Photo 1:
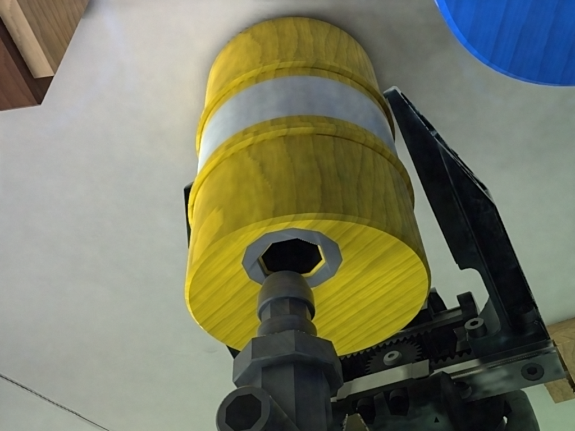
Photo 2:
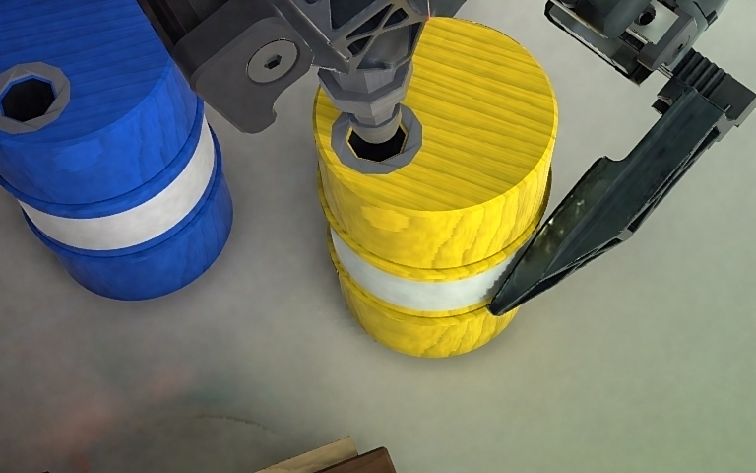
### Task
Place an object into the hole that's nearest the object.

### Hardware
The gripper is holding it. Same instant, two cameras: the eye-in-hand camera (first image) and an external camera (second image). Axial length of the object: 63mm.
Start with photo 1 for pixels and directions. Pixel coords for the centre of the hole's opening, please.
[292, 261]
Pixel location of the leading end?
[285, 284]
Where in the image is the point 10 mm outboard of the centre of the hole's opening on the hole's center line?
[294, 298]
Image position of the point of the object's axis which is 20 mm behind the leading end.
[287, 365]
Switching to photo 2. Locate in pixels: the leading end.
[377, 126]
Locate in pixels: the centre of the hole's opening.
[376, 135]
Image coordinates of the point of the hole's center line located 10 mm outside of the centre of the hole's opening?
[374, 111]
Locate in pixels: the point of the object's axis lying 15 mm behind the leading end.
[369, 89]
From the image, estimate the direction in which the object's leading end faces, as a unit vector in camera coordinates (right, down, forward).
[0.11, 0.45, 0.88]
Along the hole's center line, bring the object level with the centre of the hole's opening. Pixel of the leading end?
[378, 141]
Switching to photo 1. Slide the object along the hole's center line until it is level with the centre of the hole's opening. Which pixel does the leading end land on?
[283, 262]
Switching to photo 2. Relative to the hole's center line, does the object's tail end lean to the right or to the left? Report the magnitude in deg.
Left, 4 degrees
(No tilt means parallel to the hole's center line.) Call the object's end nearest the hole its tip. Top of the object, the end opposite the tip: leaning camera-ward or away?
Camera-ward
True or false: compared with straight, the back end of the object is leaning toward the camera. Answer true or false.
true
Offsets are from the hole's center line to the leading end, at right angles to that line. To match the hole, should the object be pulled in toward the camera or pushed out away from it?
Pushed out
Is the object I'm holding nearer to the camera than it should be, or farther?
It's nearer than it should be.
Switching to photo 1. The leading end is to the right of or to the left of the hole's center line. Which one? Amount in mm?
Left, 1.8 mm
